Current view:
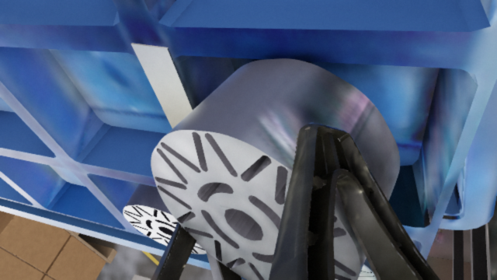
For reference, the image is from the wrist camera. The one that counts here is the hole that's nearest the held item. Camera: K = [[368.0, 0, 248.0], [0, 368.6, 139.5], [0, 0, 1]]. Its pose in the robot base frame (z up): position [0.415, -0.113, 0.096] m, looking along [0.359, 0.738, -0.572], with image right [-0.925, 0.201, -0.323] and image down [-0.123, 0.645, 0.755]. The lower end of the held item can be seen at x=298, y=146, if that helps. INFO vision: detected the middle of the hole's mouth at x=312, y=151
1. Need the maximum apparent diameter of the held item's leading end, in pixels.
198
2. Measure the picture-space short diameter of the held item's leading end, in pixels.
134
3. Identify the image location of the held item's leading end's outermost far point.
x=281, y=199
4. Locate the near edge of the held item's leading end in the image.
x=323, y=67
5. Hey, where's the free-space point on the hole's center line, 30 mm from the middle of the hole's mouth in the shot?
x=295, y=210
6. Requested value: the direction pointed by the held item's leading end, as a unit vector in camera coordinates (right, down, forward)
[0.51, -0.60, 0.61]
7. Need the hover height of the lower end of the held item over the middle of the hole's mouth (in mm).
13
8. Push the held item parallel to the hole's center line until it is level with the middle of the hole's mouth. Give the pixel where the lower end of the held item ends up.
x=306, y=121
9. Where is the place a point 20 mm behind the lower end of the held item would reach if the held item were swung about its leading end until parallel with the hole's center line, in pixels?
x=284, y=189
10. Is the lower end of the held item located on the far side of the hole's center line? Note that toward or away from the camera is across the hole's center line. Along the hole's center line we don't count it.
No
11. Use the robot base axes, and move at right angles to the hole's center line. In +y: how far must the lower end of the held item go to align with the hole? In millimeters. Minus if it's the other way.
19
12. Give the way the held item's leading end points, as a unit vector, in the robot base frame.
[-0.18, 0.17, -0.97]
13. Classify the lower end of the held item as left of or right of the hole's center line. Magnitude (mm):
6 mm left
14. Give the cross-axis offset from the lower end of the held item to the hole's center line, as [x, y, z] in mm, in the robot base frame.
[-1.1, 19.4, 0.0]
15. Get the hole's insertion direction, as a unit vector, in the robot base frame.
[0.00, 0.00, -1.00]
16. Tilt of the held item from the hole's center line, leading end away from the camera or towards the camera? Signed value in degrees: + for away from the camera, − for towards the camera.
7
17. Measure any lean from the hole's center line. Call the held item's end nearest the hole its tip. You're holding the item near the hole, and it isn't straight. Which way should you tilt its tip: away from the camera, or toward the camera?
toward
